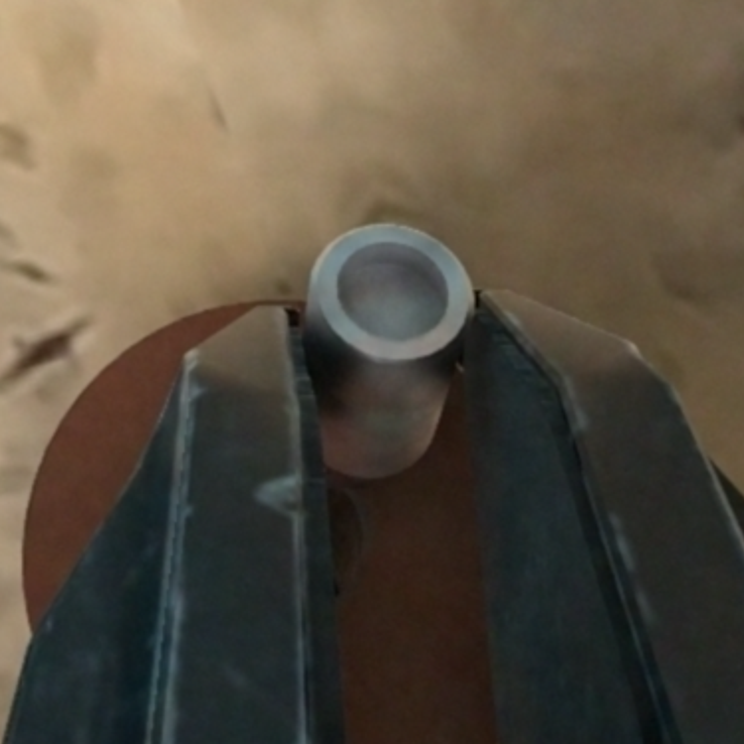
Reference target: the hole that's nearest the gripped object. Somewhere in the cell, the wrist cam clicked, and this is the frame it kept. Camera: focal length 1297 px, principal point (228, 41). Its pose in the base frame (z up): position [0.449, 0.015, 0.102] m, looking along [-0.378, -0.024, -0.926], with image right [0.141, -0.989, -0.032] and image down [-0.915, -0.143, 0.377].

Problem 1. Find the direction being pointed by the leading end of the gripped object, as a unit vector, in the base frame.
[-0.89, -0.09, -0.45]

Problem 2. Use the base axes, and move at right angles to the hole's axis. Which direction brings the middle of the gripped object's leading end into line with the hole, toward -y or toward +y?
+y

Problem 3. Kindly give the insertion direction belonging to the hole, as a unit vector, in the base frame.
[-0.88, -0.08, -0.46]

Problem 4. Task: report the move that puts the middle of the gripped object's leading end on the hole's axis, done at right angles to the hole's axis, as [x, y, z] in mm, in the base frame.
[-1.7, 4.5, 2.5]

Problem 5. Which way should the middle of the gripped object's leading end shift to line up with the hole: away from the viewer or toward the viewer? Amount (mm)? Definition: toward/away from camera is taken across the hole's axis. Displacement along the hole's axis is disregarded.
3.8 mm toward

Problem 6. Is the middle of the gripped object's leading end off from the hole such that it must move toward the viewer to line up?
yes

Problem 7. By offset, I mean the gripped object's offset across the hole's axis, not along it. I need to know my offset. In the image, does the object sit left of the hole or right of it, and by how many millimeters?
Right of it, 4.0 mm

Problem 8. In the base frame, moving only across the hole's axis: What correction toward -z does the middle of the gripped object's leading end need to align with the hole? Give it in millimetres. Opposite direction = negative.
-2.5

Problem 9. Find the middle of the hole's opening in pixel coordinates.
(290, 534)

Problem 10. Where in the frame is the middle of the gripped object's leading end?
(345, 485)

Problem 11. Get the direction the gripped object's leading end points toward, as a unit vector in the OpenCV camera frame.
[-0.03, 0.66, 0.75]

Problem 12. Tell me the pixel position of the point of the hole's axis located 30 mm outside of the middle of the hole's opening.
(316, 392)

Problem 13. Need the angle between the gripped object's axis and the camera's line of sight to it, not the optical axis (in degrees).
23

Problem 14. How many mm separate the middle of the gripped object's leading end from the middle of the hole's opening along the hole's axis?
5.3 mm

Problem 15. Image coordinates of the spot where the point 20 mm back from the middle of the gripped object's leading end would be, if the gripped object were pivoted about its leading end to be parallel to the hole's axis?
(370, 388)

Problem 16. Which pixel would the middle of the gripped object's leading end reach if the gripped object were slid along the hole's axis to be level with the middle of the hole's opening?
(340, 506)
